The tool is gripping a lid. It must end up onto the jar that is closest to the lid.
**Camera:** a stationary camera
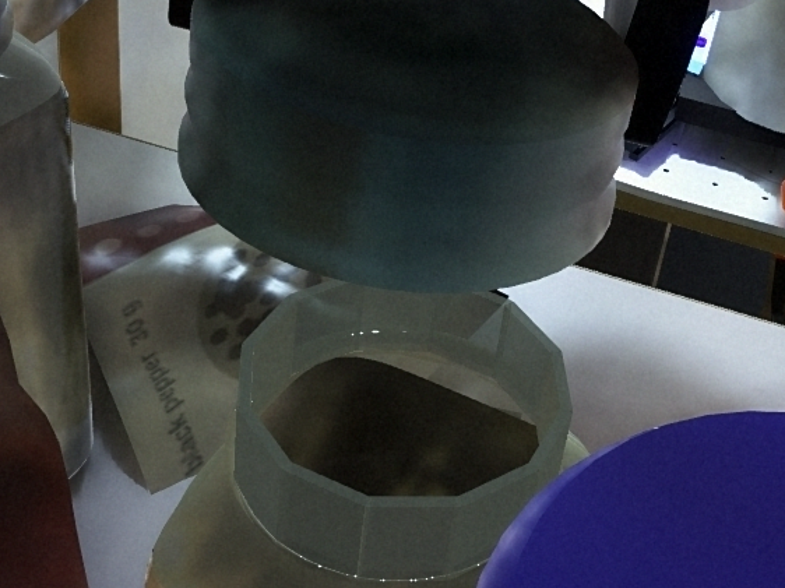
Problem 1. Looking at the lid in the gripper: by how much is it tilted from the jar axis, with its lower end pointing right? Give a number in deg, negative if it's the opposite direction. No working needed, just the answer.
-3
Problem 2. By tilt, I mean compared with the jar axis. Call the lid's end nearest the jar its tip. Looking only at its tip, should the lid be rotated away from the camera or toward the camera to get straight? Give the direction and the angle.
Away from the camera, 6°
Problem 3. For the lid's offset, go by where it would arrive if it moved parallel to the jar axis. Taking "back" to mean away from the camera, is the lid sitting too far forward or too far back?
too far forward
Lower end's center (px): [402, 166]
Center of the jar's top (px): [407, 377]
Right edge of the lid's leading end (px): [617, 200]
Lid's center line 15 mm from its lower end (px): [425, 34]
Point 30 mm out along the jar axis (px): [435, 170]
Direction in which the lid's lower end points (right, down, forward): [-0.20, 0.87, 0.44]
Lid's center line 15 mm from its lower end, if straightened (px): [417, 41]
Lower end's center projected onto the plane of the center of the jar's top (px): [376, 390]
